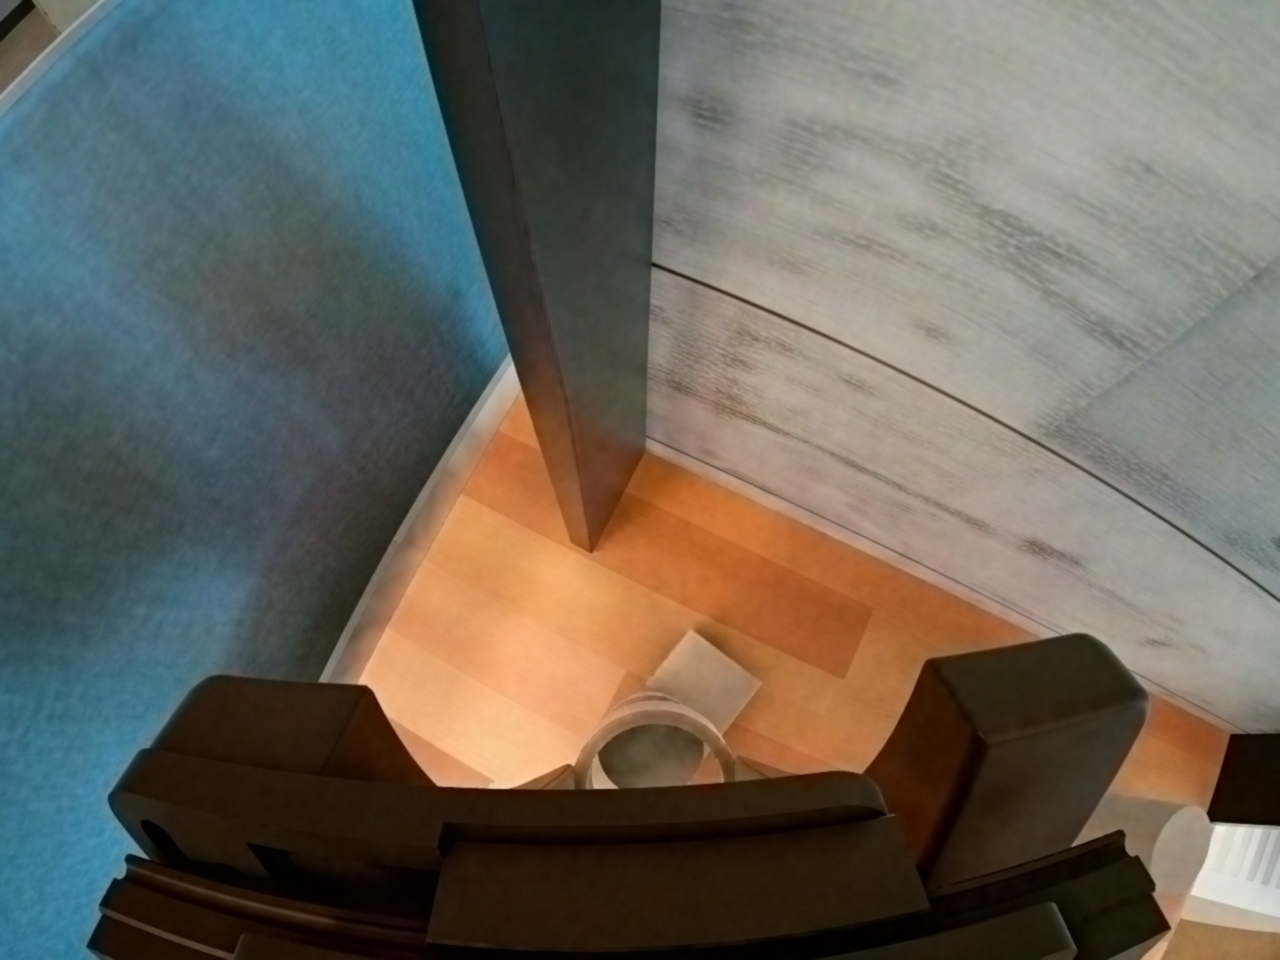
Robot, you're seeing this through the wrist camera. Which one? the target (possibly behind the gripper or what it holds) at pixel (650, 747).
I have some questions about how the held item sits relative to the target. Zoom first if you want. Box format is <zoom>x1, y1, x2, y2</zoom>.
<zoom>540, 660, 780, 900</zoom>
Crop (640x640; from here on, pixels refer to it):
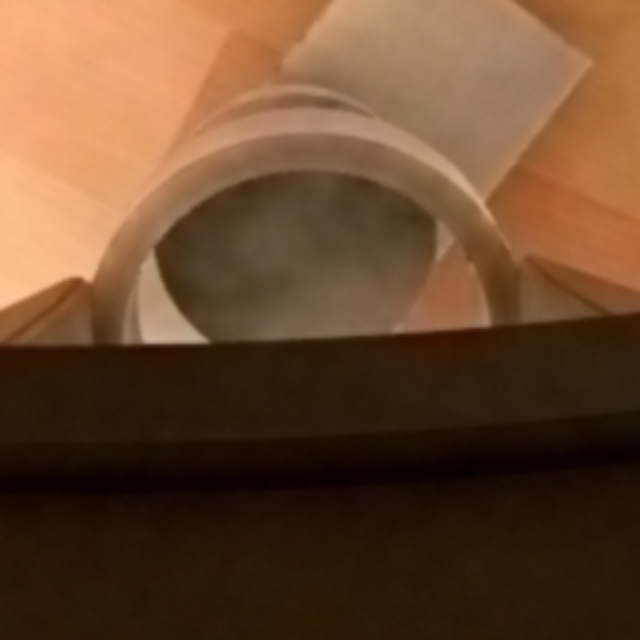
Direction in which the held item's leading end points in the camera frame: [0.01, 0.20, 0.98]
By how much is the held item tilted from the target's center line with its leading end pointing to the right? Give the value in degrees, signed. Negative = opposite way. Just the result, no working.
0
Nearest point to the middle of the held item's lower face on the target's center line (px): (296, 237)
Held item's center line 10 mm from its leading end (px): (306, 330)
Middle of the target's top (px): (295, 233)
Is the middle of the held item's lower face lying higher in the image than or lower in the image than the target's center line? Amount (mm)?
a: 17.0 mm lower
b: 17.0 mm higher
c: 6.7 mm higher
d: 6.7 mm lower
d
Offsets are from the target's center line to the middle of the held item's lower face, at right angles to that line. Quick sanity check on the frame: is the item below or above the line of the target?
Below
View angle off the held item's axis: 15°
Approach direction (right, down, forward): [0.01, 0.29, 0.96]
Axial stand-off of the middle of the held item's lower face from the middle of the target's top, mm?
Can't tell exactly from nearly end-on: probably 0 to 6 mm. A side view would help.
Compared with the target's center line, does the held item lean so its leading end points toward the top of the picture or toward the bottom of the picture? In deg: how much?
6° up
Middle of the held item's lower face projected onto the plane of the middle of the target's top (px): (304, 297)
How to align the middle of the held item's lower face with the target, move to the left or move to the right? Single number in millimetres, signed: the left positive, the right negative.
0.9
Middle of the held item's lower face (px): (305, 303)
